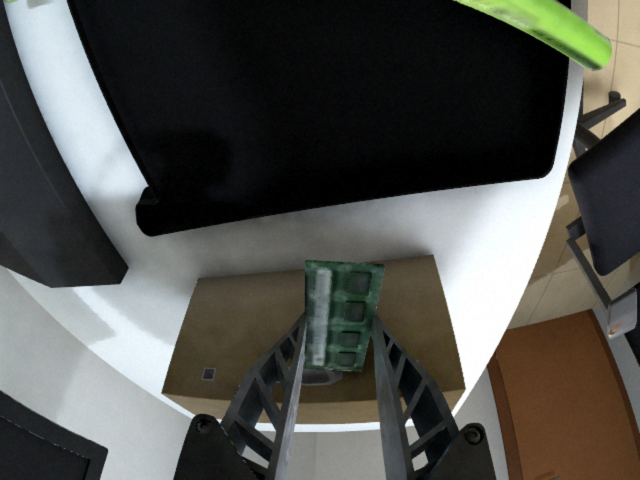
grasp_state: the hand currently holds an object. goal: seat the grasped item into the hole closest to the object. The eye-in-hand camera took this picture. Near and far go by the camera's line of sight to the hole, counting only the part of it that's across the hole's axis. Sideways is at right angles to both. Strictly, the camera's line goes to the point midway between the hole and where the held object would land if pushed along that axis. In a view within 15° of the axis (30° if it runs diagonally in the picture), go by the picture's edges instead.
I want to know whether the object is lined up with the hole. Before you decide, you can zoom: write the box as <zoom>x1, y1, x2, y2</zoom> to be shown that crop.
<zoom>190, 210, 420, 440</zoom>
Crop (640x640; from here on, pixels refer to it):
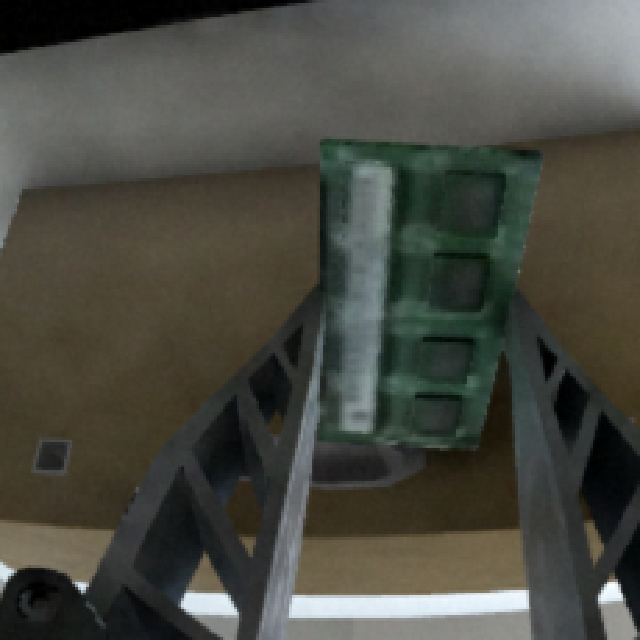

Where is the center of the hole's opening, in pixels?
(313, 461)

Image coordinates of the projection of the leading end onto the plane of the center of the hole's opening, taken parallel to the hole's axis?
(402, 456)

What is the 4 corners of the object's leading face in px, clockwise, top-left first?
(317, 437), (476, 445), (476, 450), (317, 442)

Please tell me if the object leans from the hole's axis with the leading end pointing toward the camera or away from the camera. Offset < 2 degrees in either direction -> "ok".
toward

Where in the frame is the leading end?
(397, 444)

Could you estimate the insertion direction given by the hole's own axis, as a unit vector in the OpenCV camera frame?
[0.19, 0.72, 0.67]

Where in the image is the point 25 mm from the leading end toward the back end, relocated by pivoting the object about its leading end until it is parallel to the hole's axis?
(372, 382)

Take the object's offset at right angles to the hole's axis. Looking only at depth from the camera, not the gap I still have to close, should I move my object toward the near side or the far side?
Toward the far side.

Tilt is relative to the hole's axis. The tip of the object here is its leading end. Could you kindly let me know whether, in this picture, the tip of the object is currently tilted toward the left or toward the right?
The tip is tilted toward the left.

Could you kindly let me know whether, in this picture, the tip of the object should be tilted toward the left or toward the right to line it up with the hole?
The tip should be tilted toward the right.

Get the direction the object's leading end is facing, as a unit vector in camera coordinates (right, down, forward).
[-0.04, 0.84, 0.54]

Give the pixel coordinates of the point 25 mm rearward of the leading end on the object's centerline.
(408, 358)

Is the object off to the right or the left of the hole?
It's off to the right.
